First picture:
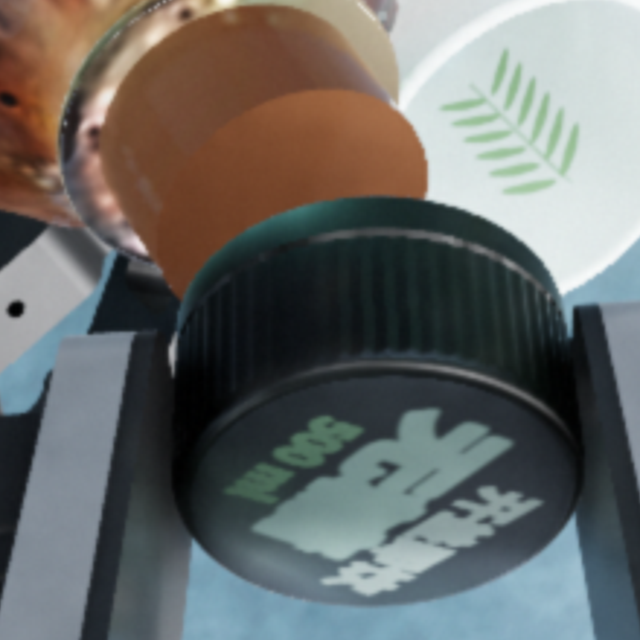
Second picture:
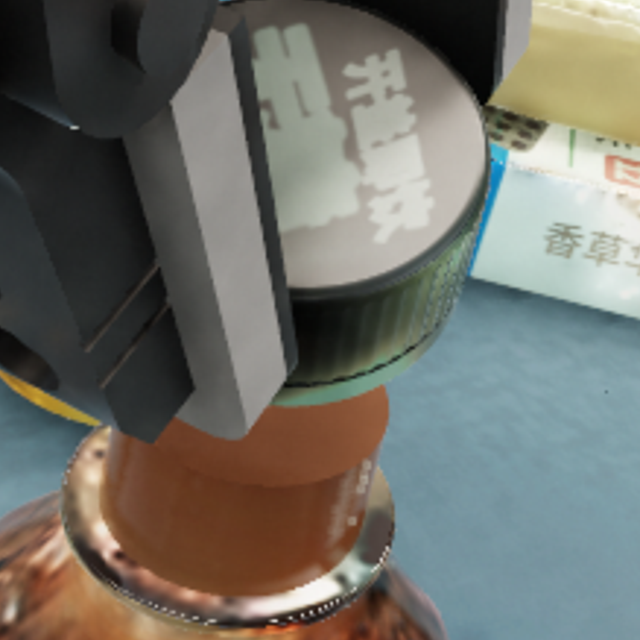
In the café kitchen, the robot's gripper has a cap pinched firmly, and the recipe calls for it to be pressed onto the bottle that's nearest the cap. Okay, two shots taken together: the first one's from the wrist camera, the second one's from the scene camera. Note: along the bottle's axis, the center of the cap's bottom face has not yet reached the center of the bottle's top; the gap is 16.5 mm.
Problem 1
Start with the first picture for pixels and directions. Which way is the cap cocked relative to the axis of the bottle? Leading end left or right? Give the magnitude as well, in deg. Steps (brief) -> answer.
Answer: Leading end at (373, 332)
10 mm back along its center line: (375, 432)
If it were straight, that would be at (425, 413)
The difference has a component of 51.6 px left
At about 13.43 px/mm, that's 51.6 / 13.43 = 3.8 mm
Its rear end leans asin(3.8 / 10) = 22° that way, so its leading end points right
Final answer: right, 22°
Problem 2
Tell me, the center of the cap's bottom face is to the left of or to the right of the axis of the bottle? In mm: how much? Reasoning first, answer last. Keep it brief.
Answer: Leading end at (373, 332), bottle at (297, 213)
Gap along the axis ≈ 16.5 mm
Pushed straight on, it lands at (299, 215)
Its miss has a component of 0.7 px right
Scale that way ≈ 11.64 px/mm
Offset = 0.7 / 11.64 = 0.1 mm
Final answer: right, 0.1 mm
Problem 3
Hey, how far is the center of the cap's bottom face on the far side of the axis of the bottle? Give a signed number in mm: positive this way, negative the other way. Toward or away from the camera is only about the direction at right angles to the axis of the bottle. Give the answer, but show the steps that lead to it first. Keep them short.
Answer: The first picture: leading end at (373, 332), bottle at (297, 213)
The second picture: leading end at (288, 248), bottle at (258, 390)
Let g be the gap along the axis, d the offset away from the first picture's camera, and s the offset to the right in the first picture
s ≈ 0.1 mm
In the first picture it looks 11.2 mm out along the axis: 0.67 g + 0.74 d = 11.2
In the second picture it looks 0.3 mm across the axis (right is positive): 1.0 d + 0.1 s = 0.3
Solving: g = 16.4 mm, d = 0.3 mm
Final answer: +0.3
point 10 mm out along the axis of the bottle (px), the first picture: (340, 282)
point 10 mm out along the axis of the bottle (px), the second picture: (273, 306)
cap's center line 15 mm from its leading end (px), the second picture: (293, 142)
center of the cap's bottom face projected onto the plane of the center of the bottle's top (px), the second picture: (261, 390)
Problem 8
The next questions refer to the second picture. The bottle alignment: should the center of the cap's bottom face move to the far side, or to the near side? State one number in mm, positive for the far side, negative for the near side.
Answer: 0.0
